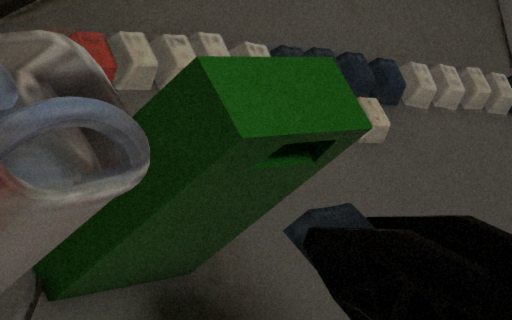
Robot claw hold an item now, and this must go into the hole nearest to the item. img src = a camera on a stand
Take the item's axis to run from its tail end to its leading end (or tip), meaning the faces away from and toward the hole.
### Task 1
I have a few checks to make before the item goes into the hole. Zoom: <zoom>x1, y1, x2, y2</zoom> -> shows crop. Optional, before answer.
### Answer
<zoom>240, 110, 420, 290</zoom>
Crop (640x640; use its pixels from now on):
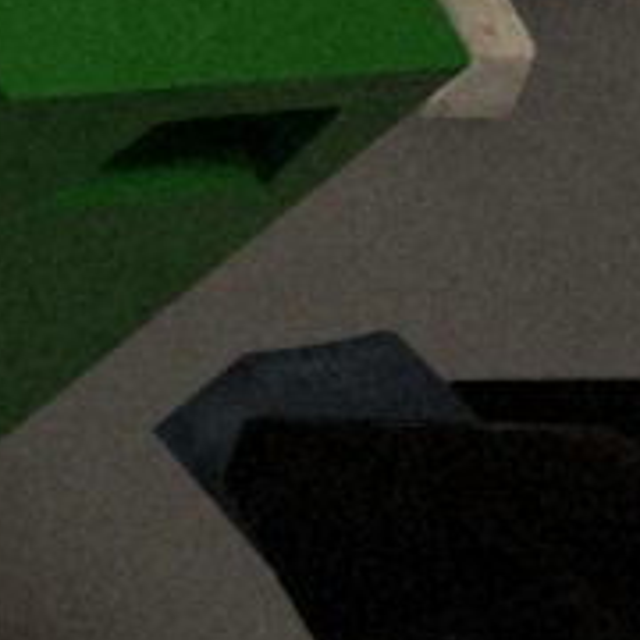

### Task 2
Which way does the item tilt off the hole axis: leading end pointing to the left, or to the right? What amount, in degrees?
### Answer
10° left

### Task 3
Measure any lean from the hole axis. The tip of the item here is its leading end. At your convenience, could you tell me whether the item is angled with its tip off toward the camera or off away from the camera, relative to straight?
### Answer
Away

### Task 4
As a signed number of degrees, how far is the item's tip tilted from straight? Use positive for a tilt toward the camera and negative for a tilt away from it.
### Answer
-6°

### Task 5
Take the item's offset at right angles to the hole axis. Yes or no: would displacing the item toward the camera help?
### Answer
Yes

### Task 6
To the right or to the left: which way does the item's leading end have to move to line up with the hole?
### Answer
right

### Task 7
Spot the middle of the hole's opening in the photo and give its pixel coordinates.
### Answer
[204, 156]

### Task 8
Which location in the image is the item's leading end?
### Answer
[281, 371]

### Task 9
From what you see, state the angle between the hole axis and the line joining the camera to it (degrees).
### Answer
74

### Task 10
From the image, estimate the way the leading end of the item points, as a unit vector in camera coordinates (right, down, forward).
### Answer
[-0.59, -0.71, 0.38]

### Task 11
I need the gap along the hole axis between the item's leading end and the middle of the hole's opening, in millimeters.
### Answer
15.0

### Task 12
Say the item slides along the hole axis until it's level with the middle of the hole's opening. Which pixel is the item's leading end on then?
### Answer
[192, 212]
